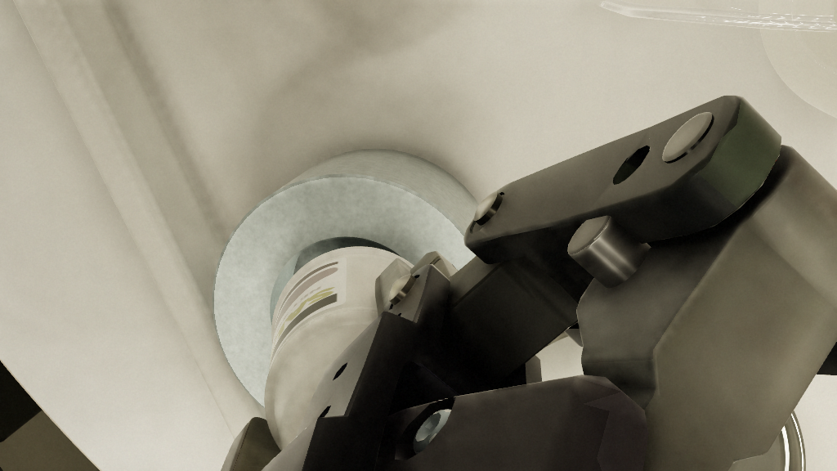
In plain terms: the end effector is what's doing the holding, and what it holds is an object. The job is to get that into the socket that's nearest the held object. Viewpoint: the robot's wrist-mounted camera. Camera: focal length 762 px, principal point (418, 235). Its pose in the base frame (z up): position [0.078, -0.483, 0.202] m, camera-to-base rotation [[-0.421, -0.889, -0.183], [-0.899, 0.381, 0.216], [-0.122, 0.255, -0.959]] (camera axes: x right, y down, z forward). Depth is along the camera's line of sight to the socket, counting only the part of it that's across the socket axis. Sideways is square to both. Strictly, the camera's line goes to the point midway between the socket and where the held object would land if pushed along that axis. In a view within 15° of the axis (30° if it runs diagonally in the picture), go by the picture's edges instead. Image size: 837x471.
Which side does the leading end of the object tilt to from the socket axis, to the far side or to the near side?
far side
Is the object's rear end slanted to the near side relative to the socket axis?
yes
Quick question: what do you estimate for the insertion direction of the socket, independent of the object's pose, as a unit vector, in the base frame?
[0.00, 0.00, -1.00]
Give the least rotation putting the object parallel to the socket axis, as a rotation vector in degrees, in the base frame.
[-13, 0, 0]
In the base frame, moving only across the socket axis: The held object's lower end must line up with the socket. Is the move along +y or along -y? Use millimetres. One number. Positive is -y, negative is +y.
-4
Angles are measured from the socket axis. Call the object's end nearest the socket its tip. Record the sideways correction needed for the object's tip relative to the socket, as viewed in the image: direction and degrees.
Right, 8°
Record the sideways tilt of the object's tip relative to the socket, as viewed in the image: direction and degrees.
Left, 8°
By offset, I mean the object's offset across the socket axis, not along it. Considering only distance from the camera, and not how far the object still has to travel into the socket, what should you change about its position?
Move it farther from the camera
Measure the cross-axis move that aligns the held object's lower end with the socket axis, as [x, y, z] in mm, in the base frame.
[1.4, 4.5, 0.0]
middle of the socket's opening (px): (350, 316)
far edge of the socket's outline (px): (314, 381)
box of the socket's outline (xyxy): [269, 236, 433, 392]
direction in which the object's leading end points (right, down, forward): [-0.08, -0.17, 0.98]
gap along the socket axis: 11 mm
